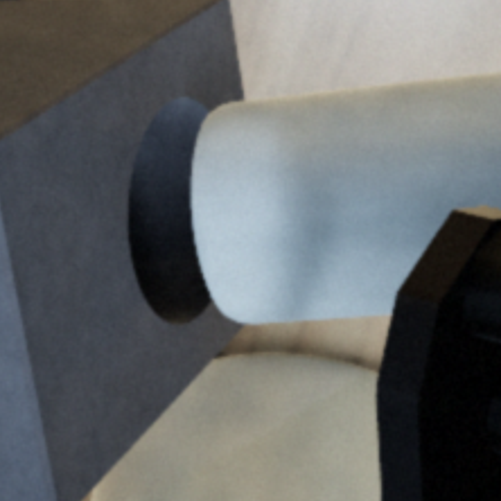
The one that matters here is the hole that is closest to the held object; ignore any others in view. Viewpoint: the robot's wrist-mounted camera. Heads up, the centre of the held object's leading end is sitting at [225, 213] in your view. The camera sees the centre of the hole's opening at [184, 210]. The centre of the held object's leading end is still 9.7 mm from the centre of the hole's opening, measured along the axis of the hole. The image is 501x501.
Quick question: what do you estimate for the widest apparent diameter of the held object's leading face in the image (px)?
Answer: 219
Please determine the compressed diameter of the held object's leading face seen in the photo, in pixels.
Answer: 73
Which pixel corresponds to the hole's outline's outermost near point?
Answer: [128, 208]
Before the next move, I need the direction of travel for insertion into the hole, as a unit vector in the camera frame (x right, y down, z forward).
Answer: [-0.91, 0.03, 0.41]
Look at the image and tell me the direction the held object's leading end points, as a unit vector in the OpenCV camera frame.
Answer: [-0.95, 0.12, 0.28]
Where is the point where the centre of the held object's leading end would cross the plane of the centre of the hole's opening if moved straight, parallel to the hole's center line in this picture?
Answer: [149, 211]
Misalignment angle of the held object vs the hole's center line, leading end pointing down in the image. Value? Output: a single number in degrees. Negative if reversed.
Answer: +6
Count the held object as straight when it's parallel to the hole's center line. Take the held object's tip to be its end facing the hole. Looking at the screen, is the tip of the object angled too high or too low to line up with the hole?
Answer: Too low
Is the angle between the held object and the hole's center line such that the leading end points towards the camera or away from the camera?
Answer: towards
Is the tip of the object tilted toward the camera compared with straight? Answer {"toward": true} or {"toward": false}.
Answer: {"toward": true}
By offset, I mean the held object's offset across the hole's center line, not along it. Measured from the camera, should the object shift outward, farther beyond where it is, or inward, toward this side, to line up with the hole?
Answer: Outward
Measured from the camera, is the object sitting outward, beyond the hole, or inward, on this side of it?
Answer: Inward
